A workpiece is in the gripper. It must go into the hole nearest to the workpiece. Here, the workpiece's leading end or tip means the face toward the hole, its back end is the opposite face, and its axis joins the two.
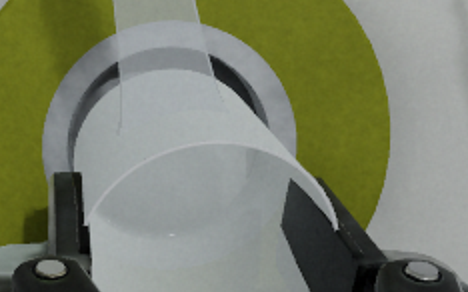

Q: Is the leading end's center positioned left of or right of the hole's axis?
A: left
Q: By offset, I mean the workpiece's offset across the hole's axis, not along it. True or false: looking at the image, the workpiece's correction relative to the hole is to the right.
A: True
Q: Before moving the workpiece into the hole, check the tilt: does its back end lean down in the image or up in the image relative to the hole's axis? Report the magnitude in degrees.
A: 12.7 degrees down
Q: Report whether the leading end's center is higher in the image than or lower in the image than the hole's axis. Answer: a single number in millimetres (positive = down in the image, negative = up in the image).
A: 0
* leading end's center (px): (165, 156)
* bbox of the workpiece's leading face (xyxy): [73, 67, 257, 237]
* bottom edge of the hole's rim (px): (164, 246)
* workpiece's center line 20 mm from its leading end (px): (180, 194)
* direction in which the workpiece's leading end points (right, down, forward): [-0.01, -0.43, 0.90]
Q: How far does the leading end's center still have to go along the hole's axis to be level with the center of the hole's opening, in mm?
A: Unclear when looking along the axis: roughly 0 to 21 mm. A side view would settle it.
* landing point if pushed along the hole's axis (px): (163, 150)
